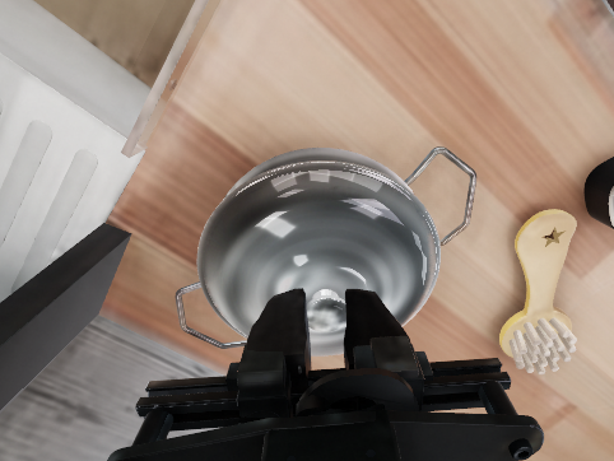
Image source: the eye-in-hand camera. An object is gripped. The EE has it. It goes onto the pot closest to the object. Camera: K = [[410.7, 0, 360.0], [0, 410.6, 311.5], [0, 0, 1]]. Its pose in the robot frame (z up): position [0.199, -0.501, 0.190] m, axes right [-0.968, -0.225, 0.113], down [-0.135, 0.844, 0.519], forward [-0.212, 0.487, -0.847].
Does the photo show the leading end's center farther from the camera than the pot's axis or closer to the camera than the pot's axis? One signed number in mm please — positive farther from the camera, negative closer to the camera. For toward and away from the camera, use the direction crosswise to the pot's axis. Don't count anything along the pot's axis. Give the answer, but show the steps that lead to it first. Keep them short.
Leading end at x=323, y=276, pot at x=324, y=266
Gap along the axis ≈ 16.7 mm
Pushed straight on, it lands at x=322, y=258
Its miss has a component of 8.1 px closer to the camera
Scale that way ≈ 2.16 px/mm
Offset = 8.1 / 2.16 = 3.7 mm
Answer: -3.7

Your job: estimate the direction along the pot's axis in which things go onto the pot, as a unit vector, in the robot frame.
[0.00, 0.00, -1.00]

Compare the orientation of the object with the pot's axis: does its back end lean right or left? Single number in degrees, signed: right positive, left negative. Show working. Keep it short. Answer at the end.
Leading end at x=323, y=276
20 mm back along its center line: x=327, y=311
If it were straight, that would be at x=325, y=301
The difference has a component of 0.7 px right
At about 2.87 px/mm, that's 0.7 / 2.87 = 0.2 mm
Its back end leans asin(0.2 / 20) = 1° that way, so its leading end points left
Answer: 1

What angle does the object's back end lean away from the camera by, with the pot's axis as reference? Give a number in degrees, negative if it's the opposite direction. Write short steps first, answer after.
Leading end at x=323, y=276
20 mm back along its center line: x=327, y=311
If it were straight, that would be at x=325, y=301
The difference has a component of 10.8 px farther from the camera
At about 2.46 px/mm, that's 10.8 / 2.46 = 4.4 mm
Its back end leans asin(4.4 / 20) = 13° that way, so its leading end points closer to the camera
Answer: 13

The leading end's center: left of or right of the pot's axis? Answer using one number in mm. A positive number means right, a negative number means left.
-0.7

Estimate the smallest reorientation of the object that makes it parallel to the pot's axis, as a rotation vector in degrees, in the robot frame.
[12, 4, 0]

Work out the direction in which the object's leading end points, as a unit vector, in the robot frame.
[0.07, -0.21, -0.98]

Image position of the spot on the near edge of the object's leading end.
x=313, y=160

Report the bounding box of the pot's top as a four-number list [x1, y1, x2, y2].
[207, 148, 433, 355]

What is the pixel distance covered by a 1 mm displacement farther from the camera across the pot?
2.1
